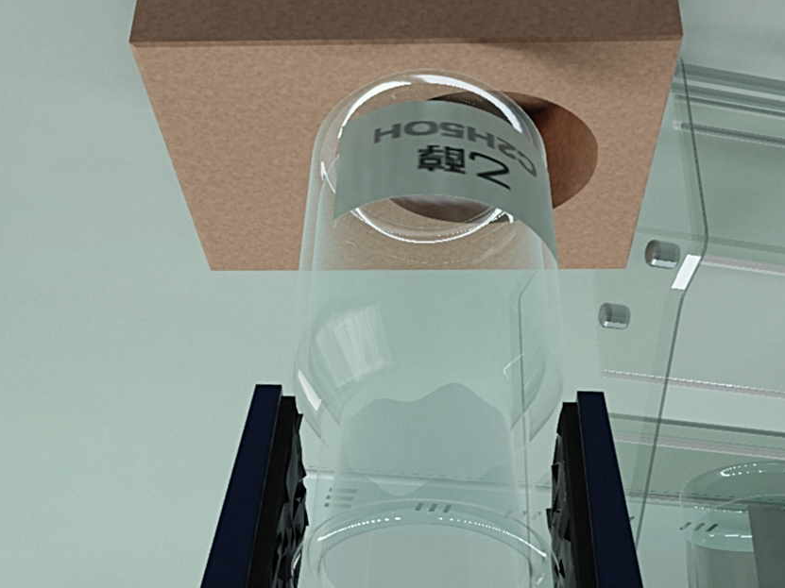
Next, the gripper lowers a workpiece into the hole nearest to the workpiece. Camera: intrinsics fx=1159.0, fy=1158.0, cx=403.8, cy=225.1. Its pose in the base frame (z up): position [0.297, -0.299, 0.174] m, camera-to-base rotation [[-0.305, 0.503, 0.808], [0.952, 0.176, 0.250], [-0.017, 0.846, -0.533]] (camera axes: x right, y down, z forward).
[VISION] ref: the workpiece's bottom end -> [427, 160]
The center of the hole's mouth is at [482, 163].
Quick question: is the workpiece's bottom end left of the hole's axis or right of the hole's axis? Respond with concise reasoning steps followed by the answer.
Leading end at [427, 160], hole at [482, 163]
Gap along the axis ≈ 5.3 mm
Pushed straight in, it lands at [428, 137]
Its miss has a component of 54.0 px left
Scale that way ≈ 5.16 px/mm
Offset = 54.0 / 5.16 = 10.5 mm
So: Left
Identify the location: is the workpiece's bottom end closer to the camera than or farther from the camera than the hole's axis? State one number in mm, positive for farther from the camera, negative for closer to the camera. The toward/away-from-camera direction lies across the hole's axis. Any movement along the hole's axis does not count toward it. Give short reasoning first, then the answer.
Leading end at [427, 160], hole at [482, 163]
Gap along the axis ≈ 5.3 mm
Pushed straight in, it lands at [428, 137]
Its miss has a component of 26.2 px closer to the camera
Scale that way ≈ 3.03 px/mm
Offset = 26.2 / 3.03 = 8.6 mm
So: -8.6
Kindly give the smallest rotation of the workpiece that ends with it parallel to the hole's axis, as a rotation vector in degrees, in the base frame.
[-5, 14, 0]
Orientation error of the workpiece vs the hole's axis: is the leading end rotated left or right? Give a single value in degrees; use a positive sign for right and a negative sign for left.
0
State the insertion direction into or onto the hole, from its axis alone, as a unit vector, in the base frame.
[0.00, 0.00, -1.00]
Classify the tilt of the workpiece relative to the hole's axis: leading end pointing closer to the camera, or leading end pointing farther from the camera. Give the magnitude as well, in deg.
Farther, 15°
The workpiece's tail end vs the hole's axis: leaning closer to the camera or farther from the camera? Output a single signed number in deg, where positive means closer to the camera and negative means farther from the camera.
15
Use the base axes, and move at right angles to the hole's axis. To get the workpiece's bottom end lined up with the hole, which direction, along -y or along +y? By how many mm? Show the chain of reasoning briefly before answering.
Move right ≈ 10.5 mm, along [-0.35, 0.94, 0.00]
Move farther from the camera ≈ 8.7 mm, along [0.94, 0.35, 0.00]
y: 10.5 × 0.94 + 8.7 × 0.35 = 12.9 mm
So: +y, 12.9 mm
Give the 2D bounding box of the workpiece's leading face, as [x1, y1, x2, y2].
[314, 65, 544, 241]
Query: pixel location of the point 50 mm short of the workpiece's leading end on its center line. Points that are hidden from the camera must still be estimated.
[425, 364]
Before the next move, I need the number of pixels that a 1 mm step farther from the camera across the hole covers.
2.9
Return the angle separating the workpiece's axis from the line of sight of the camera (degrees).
40°
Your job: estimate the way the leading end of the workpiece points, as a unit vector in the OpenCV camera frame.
[0.02, -0.68, 0.73]
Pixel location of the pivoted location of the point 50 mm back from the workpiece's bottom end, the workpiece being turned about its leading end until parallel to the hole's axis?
[426, 406]
